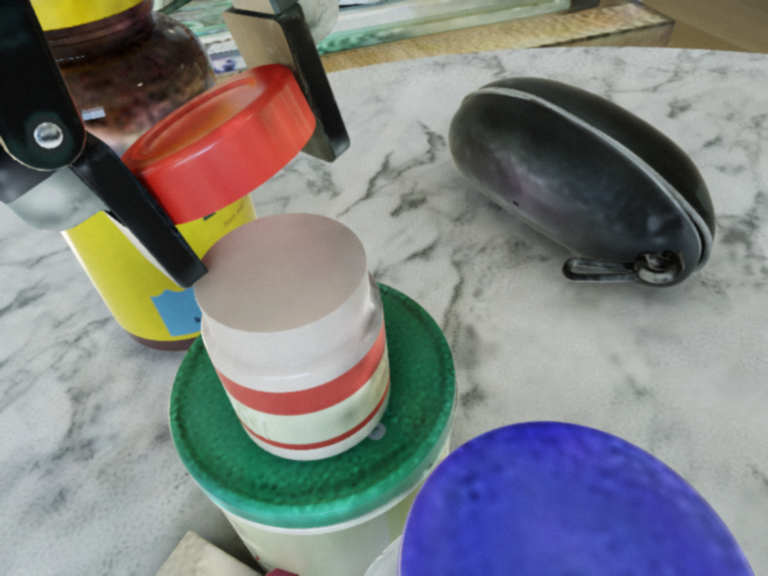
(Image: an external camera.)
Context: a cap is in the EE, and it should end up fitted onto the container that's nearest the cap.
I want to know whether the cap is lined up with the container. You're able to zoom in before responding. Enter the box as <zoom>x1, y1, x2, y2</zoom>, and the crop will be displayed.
<zoom>50, 0, 460, 410</zoom>
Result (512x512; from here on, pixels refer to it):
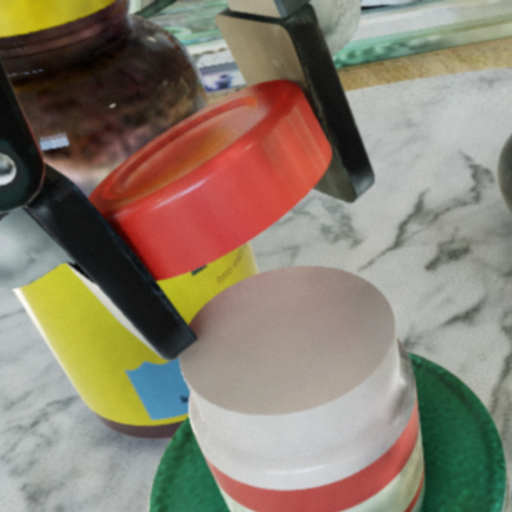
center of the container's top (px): (287, 332)
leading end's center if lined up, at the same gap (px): (268, 263)
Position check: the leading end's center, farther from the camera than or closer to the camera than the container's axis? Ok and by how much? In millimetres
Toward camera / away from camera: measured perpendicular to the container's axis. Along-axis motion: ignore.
20.4 mm farther
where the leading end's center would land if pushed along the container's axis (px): (250, 272)
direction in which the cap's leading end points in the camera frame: [0.42, 0.70, 0.57]
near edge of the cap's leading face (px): (231, 252)
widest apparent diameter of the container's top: 220 px
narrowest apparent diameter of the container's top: 145 px
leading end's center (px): (230, 206)
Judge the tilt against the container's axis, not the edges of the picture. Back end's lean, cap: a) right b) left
b
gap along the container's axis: 15.7 mm
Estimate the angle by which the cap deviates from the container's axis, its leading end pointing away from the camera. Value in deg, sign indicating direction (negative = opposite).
-13.2
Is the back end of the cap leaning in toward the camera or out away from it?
away
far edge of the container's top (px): (268, 269)
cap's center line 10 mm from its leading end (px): (197, 159)
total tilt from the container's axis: 22.6°
